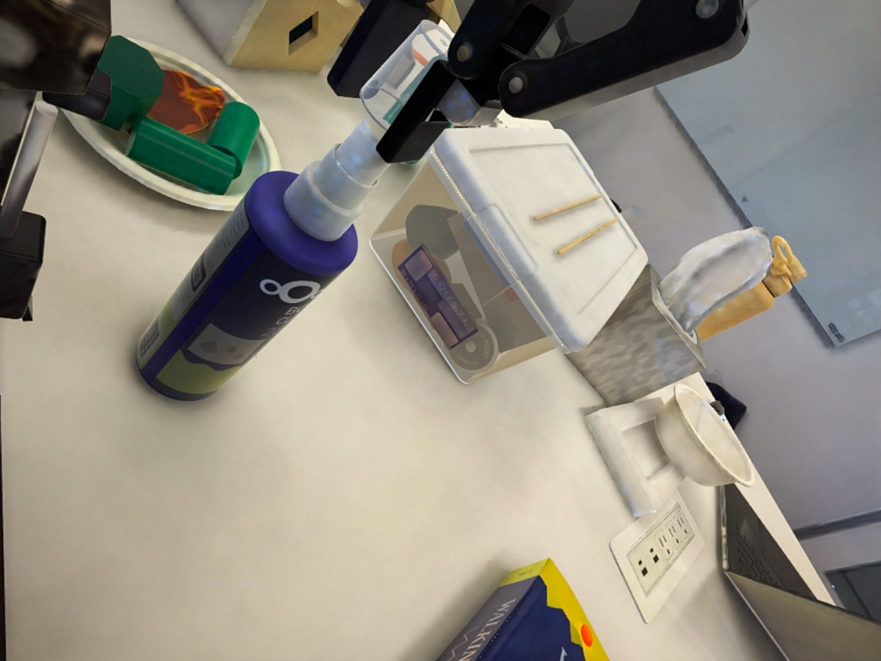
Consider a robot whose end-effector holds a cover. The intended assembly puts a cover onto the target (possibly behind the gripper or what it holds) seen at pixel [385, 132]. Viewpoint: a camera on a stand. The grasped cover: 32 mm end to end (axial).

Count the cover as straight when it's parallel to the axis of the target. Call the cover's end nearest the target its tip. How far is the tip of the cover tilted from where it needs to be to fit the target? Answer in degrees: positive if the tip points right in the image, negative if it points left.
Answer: +3.5°
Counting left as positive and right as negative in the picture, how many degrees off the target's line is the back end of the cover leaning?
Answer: 3.5°
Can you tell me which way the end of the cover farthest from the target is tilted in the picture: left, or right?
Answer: Left
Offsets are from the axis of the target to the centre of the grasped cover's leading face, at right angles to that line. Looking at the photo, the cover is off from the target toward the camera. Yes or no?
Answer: No
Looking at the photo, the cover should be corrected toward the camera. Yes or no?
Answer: Yes
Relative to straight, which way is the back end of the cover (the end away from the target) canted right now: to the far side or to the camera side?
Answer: Camera side
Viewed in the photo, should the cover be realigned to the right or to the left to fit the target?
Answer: Right
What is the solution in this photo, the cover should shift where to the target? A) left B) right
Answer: B
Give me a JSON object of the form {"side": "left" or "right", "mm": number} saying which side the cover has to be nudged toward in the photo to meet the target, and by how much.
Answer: {"side": "right", "mm": 3}
